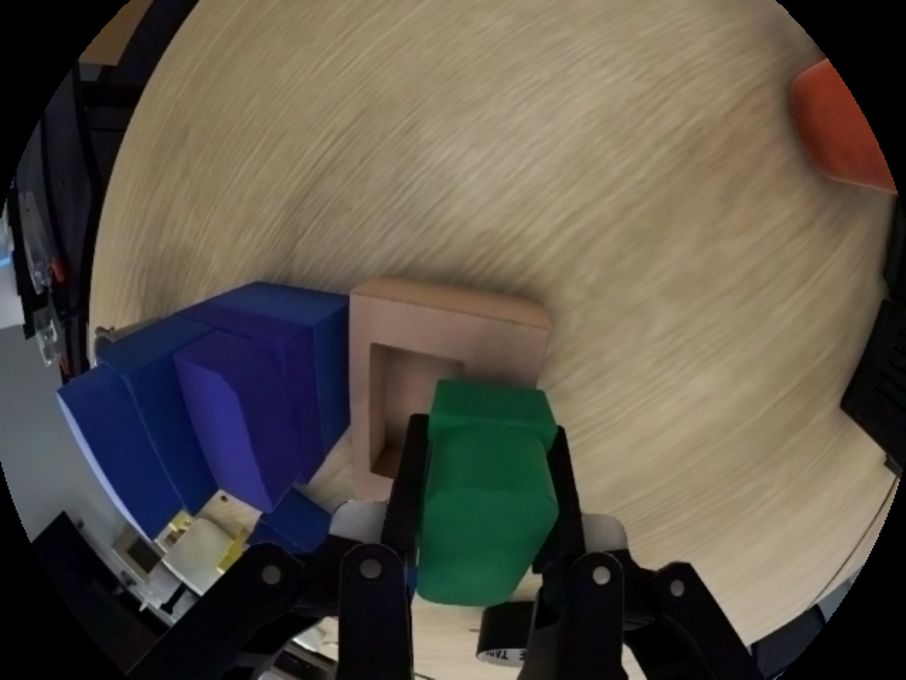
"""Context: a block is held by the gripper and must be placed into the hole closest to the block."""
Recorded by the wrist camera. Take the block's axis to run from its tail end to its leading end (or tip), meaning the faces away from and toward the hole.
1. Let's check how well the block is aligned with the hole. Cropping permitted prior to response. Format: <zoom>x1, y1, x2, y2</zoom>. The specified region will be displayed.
<zoom>310, 240, 710, 640</zoom>
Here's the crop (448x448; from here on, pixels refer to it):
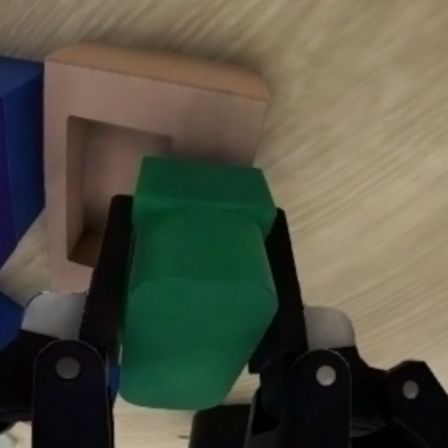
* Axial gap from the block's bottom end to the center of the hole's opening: 13.7 mm
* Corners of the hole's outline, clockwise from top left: (67, 114), (173, 136), (147, 281), (67, 260)
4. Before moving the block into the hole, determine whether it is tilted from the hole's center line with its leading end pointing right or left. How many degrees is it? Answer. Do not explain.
Left, 7°
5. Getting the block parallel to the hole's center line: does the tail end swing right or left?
Left
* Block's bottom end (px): (185, 251)
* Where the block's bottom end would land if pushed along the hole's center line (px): (190, 223)
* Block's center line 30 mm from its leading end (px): (186, 334)
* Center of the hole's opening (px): (111, 209)
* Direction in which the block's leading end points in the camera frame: [0.05, -0.36, 0.93]
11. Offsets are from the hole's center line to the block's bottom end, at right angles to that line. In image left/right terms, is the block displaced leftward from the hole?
No
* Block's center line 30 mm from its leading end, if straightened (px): (170, 333)
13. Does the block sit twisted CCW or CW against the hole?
It sits twisted 2° CCW.
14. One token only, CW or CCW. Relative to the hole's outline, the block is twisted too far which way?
CCW
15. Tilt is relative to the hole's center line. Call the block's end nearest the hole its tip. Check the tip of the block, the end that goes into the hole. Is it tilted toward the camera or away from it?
Away from it
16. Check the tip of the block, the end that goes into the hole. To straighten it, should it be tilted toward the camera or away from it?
Toward the camera
